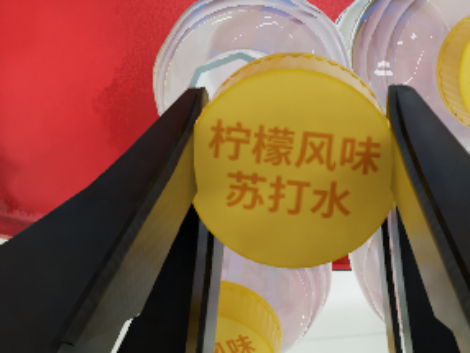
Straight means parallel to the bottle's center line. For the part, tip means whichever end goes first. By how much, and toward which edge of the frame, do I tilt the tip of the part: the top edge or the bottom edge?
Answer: 2° toward the bottom edge
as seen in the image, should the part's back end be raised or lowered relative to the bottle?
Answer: it should be raised.
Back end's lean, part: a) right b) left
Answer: b
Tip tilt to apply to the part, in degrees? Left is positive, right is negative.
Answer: +2°
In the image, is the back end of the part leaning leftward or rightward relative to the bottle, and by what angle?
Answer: Leftward, 2°
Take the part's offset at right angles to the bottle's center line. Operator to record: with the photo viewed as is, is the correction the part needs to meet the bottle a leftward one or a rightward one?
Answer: Leftward
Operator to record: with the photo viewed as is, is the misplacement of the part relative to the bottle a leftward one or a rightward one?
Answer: Rightward
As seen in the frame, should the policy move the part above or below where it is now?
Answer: Above
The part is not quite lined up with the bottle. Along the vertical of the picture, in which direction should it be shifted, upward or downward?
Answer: Upward
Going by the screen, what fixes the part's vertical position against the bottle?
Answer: Bring it higher
